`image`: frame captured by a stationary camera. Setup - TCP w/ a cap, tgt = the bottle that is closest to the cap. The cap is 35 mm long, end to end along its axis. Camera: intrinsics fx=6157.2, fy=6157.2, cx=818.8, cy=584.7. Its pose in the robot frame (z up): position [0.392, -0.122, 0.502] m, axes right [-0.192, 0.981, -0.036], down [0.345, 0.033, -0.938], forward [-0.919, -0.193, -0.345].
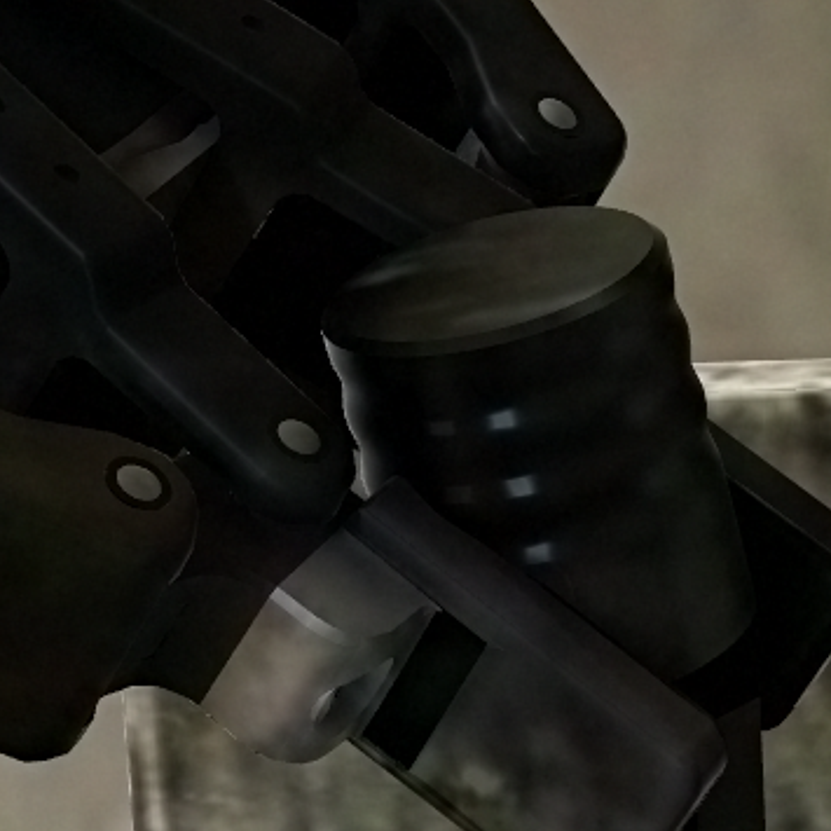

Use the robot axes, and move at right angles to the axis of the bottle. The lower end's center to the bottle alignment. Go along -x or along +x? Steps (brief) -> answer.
Move right ≈ 2.7 mm, along [-0.24, 0.97, 0.00]
Move farther from the camera ≈ 2.0 mm, along [-0.97, -0.24, 0.00]
x: 2.7 × -0.24 + 2.0 × -0.97 = -2.6 mm
Final answer: -x
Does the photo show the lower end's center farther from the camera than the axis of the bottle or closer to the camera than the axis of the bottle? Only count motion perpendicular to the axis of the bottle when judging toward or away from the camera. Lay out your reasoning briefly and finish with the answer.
Lower end at [587, 639], bottle at [619, 689]
Gap along the axis ≈ 5.7 mm
Pushed straight on, it lands at [590, 698]
Its miss has a component of 8.0 px closer to the camera
Scale that way ≈ 4.05 px/mm
Offset = 8.0 / 4.05 = 2.0 mm
Final answer: Closer
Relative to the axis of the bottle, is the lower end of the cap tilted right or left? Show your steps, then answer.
Lower end at [587, 639]
30 mm back along its center line: [506, 329]
If it were straight, that would be at [570, 315]
The difference has a component of 64.3 px left
At about 11.57 px/mm, that's 64.3 / 11.57 = 5.6 mm
Its top leans asin(5.6 / 30) = 11° that way, so its lower end points right
Final answer: Right
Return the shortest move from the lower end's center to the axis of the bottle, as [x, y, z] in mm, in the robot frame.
[-2.6, 2.1, 0.0]
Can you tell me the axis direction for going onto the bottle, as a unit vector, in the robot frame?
[0.00, 0.00, -1.00]
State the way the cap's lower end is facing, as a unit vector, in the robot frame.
[-0.09, 0.17, -0.98]
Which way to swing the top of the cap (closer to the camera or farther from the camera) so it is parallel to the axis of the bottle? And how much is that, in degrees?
Farther, 3°
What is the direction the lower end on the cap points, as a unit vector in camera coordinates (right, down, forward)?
[0.22, 0.90, 0.39]
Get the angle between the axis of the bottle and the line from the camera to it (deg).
69°
